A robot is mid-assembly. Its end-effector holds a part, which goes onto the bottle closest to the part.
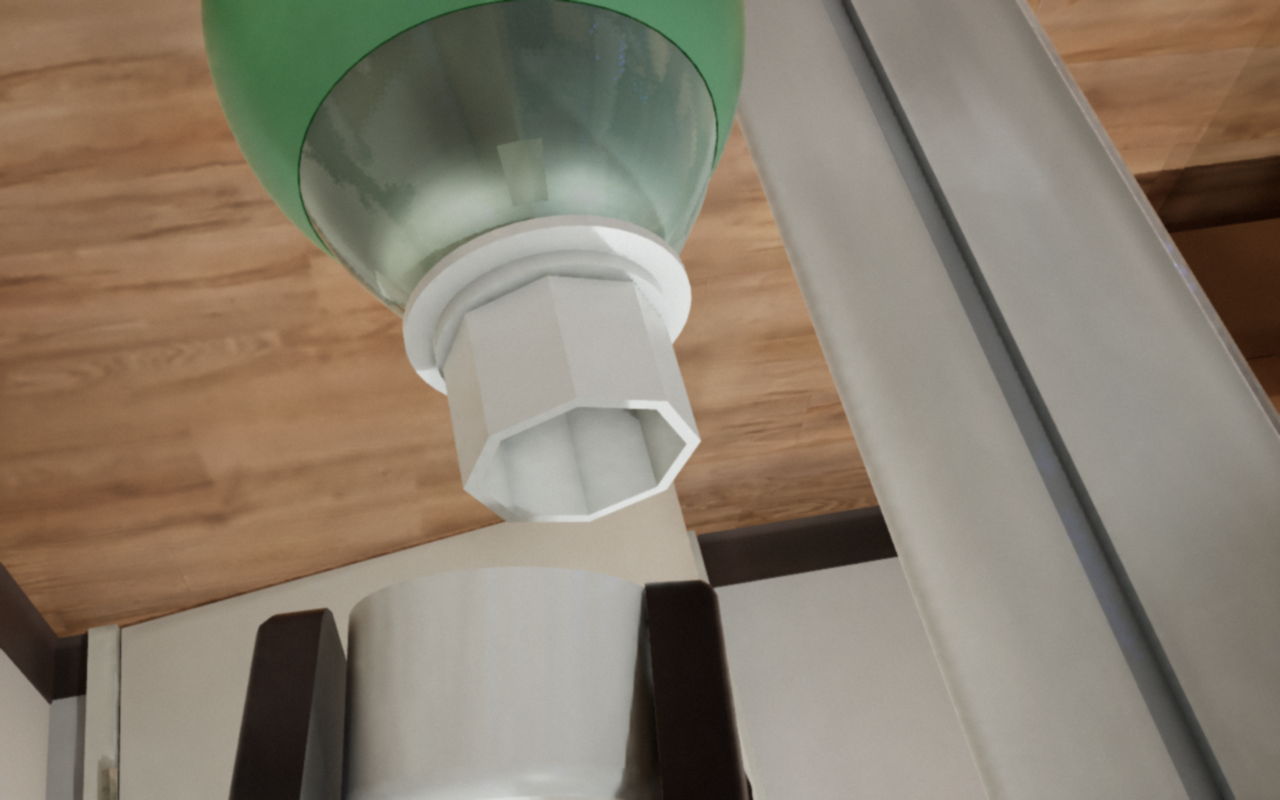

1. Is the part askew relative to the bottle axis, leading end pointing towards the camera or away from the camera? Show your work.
If it were straight, the part would be seen about 66° from end-on
It's seen about 73° from end-on
Its rear end leans 73 - 66 = 7° away from the camera, so its leading end points towards the camera
Answer: towards

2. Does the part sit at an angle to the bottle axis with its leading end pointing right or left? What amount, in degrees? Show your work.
Leading end at (507,618)
10 mm back along its center line: (509,722)
If it were straight, that would be at (524,716)
The difference has a component of 16.5 px left
At about 10.87 px/mm, that's 16.5 / 10.87 = 1.5 mm
Its rear end leans asin(1.5 / 10) = 9° that way, so its leading end points right
Answer: 9° right

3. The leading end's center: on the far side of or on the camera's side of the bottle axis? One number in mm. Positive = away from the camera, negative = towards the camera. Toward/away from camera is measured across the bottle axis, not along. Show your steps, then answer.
Leading end at (507,618), bottle at (584,465)
Gap along the axis ≈ 14.0 mm
Pushed straight on, it lands at (486,494)
Its miss has a component of 9.1 px away from the camera
Scale that way ≈ 4.92 px/mm
Offset = 9.1 / 4.92 = 1.8 mm
Answer: 1.8

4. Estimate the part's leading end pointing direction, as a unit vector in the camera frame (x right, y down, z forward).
[-0.06, -0.89, 0.45]

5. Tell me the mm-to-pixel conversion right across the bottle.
9.8
